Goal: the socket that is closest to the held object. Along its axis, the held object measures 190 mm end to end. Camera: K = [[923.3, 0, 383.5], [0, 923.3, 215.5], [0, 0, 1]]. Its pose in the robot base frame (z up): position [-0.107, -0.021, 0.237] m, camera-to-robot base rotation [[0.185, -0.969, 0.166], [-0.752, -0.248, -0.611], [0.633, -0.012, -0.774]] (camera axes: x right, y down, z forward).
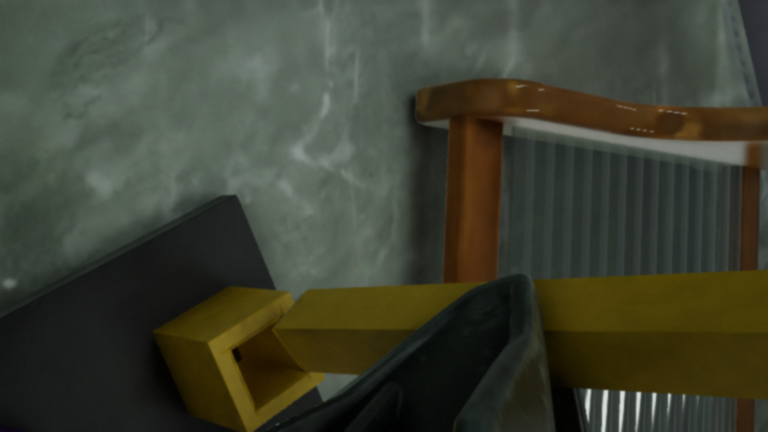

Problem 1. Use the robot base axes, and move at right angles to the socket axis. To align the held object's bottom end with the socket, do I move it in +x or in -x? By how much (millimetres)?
8.7 mm -x
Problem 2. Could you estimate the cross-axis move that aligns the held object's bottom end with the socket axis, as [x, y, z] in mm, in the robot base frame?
[-8.7, -1.3, 0.0]
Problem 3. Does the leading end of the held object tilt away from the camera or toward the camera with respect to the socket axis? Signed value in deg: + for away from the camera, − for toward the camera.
-3
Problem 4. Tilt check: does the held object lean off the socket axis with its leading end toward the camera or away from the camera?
toward
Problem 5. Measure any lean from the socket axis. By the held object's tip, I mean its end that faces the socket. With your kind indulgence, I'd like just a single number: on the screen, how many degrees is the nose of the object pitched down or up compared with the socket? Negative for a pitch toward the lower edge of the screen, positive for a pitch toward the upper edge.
-5°
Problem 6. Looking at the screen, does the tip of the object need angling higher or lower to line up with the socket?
Higher
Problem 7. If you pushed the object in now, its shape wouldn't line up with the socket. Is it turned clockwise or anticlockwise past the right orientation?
It's turned anticlockwise past it.
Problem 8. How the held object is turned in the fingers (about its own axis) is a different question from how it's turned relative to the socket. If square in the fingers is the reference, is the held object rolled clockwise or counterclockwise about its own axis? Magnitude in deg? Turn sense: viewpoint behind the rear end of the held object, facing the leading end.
5° counterclockwise
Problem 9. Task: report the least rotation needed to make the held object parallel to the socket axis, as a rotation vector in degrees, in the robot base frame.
[-3, -5, 0]
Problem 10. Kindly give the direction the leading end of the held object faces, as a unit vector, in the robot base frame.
[-0.09, 0.05, -0.99]
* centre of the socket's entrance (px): [269, 361]
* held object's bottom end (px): [299, 330]
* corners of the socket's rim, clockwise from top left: [229, 349], [283, 315], [307, 373], [255, 409]
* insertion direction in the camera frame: [-0.63, 0.01, 0.77]
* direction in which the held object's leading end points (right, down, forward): [-0.69, 0.08, 0.72]
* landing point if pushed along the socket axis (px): [272, 326]
